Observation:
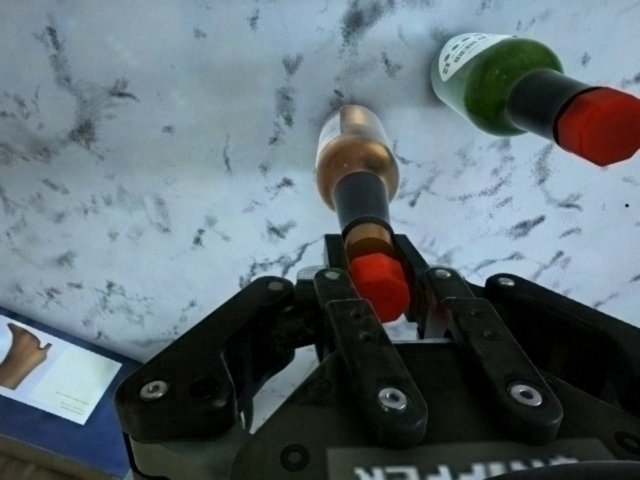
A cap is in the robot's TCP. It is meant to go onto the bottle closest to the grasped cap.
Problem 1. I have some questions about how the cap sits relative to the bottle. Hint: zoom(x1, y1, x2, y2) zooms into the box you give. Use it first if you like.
zoom(290, 190, 410, 310)
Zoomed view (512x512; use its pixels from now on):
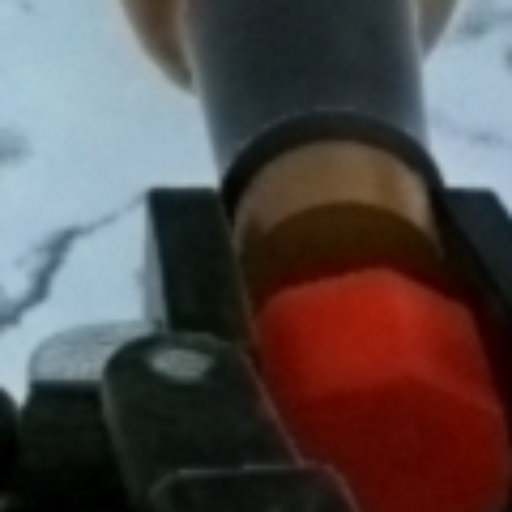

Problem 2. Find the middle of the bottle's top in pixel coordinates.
(343, 291)

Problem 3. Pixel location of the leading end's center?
(351, 376)

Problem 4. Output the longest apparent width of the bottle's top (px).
209

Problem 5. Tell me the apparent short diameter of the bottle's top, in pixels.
172

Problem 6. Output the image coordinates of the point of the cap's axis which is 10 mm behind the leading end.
(372, 448)

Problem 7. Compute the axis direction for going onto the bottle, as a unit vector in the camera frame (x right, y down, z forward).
[0.04, -0.50, 0.86]

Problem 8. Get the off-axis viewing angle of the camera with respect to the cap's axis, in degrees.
40.0

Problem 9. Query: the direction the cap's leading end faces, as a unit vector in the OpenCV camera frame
[-0.07, -0.54, 0.84]

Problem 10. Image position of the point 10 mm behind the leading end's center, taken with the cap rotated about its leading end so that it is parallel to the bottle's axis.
(360, 445)

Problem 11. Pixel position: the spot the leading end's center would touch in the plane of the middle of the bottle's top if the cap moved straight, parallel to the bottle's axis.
(342, 311)

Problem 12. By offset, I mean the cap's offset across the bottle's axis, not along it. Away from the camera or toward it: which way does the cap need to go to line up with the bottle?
toward

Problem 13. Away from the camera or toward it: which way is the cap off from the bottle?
away

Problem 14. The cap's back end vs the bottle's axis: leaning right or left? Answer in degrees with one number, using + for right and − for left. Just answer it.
5.5

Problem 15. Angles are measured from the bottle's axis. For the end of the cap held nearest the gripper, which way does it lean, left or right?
right

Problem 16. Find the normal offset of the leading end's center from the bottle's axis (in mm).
2.3
